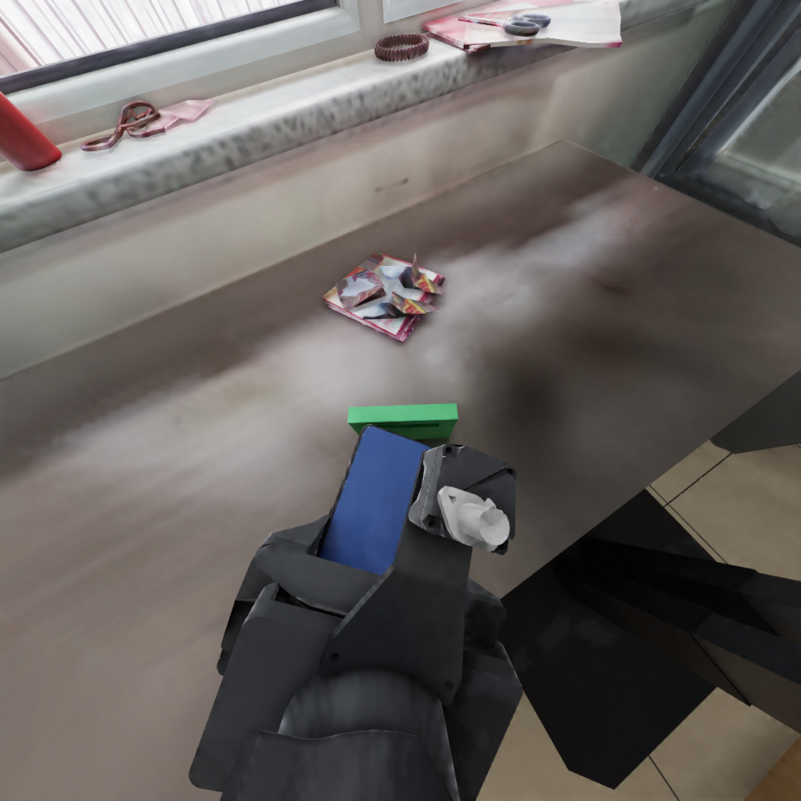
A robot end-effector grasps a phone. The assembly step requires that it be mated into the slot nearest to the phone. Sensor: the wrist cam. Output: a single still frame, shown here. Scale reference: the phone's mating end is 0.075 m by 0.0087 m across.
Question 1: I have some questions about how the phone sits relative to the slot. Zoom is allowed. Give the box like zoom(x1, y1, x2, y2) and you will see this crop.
zoom(250, 340, 500, 590)
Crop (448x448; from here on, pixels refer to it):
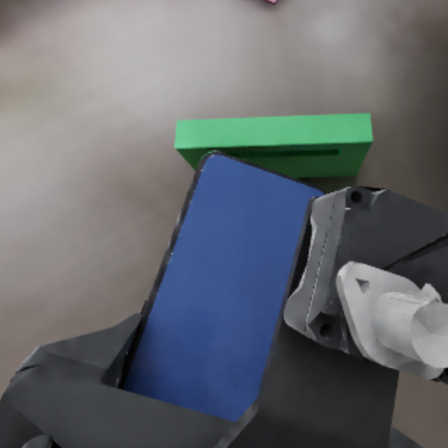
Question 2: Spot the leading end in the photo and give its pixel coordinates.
[270, 170]
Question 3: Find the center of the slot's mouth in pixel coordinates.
[275, 154]
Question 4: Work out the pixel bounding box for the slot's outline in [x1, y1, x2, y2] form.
[208, 149, 343, 158]
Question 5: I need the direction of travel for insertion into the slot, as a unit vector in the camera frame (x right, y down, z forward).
[-0.01, -0.92, 0.40]
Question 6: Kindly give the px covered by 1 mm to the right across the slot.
1.7
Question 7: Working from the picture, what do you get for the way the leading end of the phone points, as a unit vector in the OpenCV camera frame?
[0.24, -0.81, 0.54]
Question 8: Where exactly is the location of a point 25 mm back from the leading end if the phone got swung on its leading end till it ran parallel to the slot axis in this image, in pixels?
[270, 217]
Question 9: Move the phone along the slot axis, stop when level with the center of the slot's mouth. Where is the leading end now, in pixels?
[269, 149]
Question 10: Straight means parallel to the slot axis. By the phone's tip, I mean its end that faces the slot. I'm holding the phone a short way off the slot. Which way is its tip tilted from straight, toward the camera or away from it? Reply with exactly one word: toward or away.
away
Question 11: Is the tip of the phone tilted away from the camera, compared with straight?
Yes
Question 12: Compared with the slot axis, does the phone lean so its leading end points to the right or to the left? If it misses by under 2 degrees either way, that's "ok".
Right
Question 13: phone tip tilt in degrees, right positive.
14
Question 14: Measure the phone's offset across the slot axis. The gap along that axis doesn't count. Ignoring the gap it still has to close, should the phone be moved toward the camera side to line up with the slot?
No
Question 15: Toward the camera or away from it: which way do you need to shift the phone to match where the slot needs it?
Away
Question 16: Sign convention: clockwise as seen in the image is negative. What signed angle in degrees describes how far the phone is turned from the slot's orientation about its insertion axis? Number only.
-19
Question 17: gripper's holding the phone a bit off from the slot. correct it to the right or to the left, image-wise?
to the right
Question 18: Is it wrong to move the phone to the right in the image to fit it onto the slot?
No
